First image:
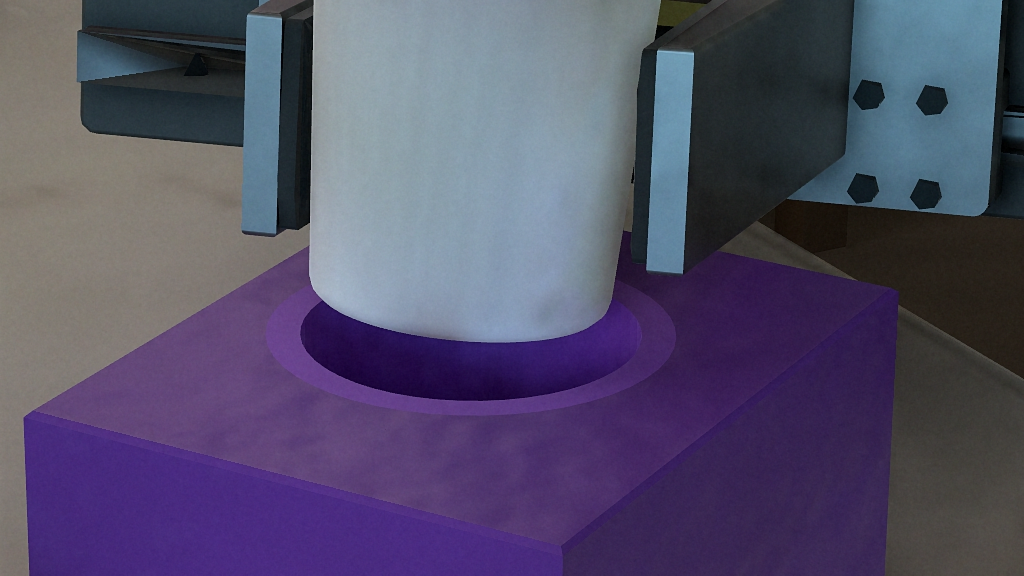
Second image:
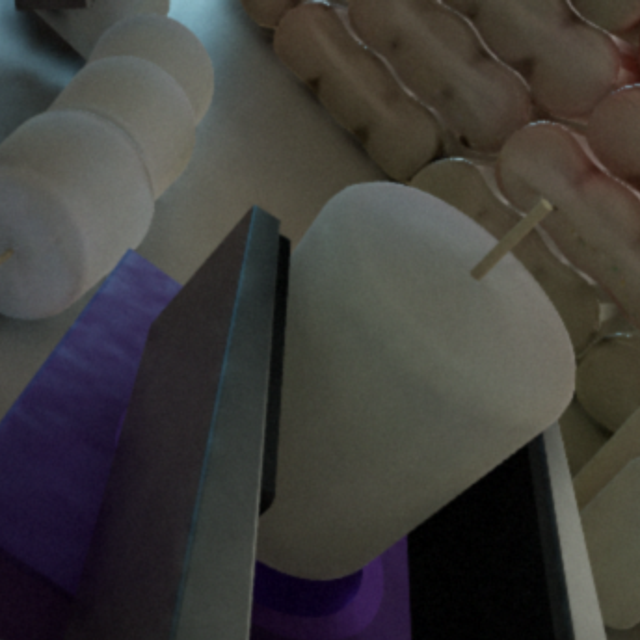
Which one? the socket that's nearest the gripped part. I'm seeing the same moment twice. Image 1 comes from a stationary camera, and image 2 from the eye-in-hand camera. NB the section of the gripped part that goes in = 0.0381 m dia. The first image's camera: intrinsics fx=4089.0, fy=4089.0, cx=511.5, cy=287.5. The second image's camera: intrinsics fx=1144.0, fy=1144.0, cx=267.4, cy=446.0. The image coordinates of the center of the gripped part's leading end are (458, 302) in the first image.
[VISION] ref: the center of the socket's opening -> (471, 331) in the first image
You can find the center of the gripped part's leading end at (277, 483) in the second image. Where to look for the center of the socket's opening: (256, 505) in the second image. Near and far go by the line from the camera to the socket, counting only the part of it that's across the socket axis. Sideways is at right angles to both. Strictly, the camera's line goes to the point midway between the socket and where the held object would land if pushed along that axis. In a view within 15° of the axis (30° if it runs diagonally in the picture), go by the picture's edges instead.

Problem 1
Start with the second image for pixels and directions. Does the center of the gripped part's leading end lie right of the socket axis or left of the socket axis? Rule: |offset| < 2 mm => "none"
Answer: none

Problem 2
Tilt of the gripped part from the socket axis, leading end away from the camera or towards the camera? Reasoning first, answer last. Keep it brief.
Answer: If it were straight, the gripped part would be seen about 59° from end-on
It's seen about 51° from end-on
Its back end leans 59 - 51 = 8° towards the camera, so its leading end points away from the camera
=> away

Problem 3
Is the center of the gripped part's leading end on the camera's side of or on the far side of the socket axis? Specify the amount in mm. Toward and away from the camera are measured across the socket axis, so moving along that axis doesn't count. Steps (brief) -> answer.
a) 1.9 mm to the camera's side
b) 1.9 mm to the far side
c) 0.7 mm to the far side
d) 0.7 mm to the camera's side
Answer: The second image: leading end at (277, 483), socket at (256, 505)
The first image: leading end at (458, 302), socket at (471, 331)
Let g be the gap along the axis, d the offset away from the second image's camera, and s the offset to the right in the second image
s ≈ 0.1 mm
In the second image it looks 4.5 mm out along the axis: 0.84 g + 0.54 d = 4.5
In the first image it looks 3.3 mm out along the axis: 0.92 g - 0.28 d + 0.27 s = 3.3
Solving: g = 4.1 mm, d = 1.9 mm
=> b
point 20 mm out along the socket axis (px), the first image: (472, 167)
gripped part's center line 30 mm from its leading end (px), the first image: (482, 44)
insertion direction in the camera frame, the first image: [-0.01, 0.92, 0.38]
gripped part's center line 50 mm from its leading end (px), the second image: (505, 244)
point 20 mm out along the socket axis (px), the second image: (339, 414)
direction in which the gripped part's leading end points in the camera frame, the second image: [-0.53, 0.58, 0.62]
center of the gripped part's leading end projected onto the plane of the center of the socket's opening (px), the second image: (261, 501)
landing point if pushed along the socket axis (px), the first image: (458, 335)

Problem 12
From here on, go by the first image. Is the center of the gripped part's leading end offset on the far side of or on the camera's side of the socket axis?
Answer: camera's side
